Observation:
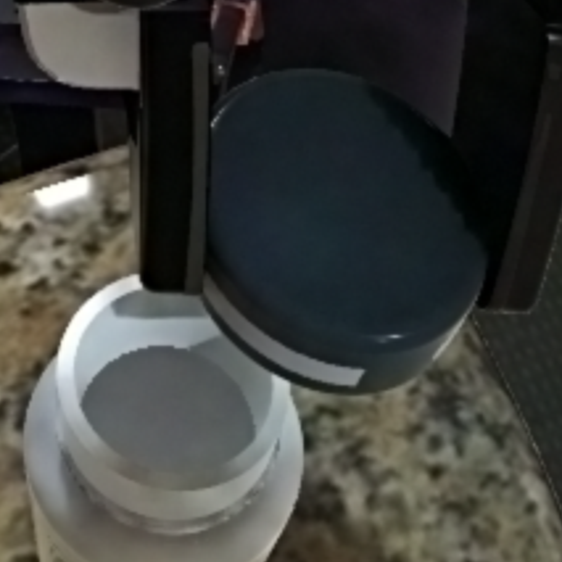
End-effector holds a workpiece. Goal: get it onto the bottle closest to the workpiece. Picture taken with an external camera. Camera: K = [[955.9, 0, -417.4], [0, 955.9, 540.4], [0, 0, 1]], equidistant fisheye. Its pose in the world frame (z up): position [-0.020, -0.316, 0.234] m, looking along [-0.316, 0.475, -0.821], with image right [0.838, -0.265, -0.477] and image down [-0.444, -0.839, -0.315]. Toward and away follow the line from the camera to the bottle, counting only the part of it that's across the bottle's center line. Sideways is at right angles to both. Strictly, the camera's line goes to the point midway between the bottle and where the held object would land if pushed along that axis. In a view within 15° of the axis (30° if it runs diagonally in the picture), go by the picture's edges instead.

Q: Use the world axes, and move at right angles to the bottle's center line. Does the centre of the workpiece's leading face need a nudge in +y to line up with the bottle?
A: yes
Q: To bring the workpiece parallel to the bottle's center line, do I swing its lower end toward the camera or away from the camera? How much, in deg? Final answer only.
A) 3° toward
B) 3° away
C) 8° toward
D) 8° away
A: A
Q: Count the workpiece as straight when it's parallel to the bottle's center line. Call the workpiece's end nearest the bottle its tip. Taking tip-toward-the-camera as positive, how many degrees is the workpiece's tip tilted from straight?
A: -3 degrees
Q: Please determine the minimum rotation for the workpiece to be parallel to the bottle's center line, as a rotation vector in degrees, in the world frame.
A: [-4, 1, 0]
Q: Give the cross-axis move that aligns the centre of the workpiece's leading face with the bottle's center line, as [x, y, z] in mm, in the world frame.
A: [-19.1, 6.2, 0.0]
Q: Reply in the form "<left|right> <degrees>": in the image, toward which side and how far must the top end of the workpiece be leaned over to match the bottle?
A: left 2
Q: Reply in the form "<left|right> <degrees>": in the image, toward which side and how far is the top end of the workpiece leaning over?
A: right 2
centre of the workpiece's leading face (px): (324, 253)
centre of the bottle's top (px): (173, 374)
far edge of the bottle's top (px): (197, 274)
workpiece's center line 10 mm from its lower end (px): (339, 209)
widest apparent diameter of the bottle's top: 238 px
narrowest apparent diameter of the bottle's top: 216 px
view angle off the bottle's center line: 28°
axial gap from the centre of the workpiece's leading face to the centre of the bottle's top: 25.3 mm
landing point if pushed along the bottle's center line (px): (295, 352)
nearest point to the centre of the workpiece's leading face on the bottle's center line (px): (183, 278)
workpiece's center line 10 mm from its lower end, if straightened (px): (336, 205)
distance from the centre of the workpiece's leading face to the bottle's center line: 20.1 mm
